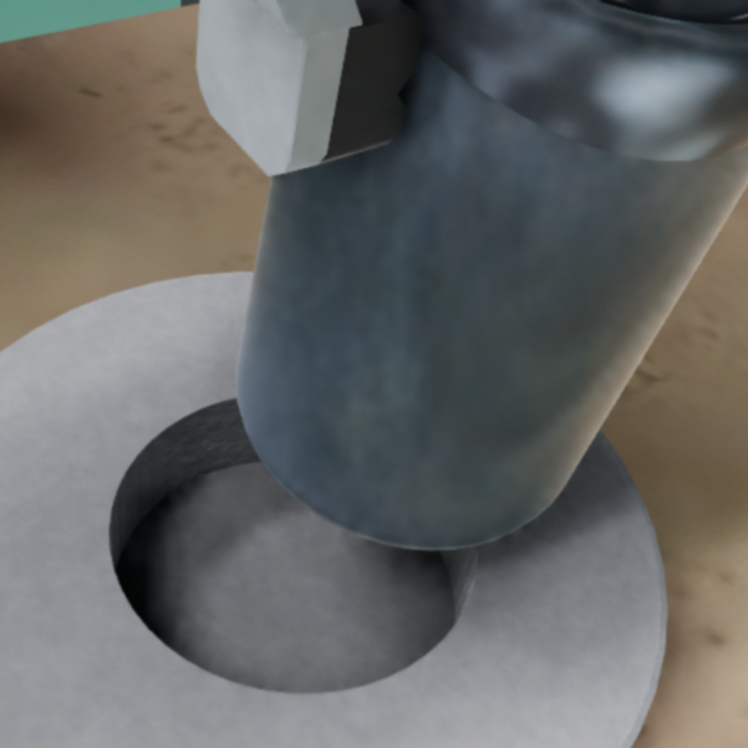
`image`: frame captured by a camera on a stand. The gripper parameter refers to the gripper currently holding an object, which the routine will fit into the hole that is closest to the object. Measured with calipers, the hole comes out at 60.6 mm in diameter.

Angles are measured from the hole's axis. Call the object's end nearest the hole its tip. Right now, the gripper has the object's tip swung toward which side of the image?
Left

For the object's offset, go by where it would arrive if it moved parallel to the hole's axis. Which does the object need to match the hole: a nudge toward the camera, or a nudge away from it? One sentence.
It needs a nudge toward the camera.

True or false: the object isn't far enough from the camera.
False

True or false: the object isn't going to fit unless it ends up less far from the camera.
True

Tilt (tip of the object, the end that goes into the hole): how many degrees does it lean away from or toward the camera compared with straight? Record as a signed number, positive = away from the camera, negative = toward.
3°

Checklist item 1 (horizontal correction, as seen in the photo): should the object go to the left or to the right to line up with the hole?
Left

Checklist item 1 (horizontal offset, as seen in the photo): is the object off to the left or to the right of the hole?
Right
